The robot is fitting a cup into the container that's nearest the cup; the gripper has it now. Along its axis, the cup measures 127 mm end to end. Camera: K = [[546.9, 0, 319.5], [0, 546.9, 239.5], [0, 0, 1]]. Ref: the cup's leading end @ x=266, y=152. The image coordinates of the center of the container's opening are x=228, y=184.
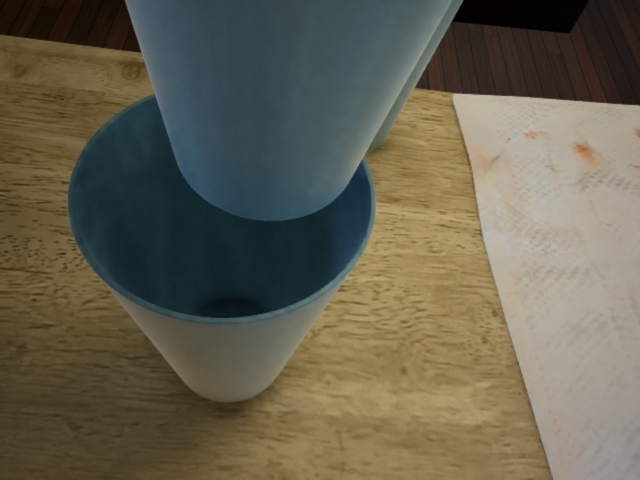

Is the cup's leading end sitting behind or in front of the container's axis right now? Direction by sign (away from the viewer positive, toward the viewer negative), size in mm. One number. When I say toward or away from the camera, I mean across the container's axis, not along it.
10.5

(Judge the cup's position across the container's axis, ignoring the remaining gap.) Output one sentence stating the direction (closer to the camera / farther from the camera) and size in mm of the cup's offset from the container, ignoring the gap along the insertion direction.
The cup is 10.5 mm farther from the camera.

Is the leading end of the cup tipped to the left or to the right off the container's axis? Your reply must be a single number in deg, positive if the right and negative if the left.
-1.4

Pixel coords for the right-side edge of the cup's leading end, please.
x=351, y=158

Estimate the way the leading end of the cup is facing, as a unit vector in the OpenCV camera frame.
[-0.15, 0.54, 0.83]

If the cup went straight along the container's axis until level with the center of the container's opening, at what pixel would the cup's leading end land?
x=265, y=159
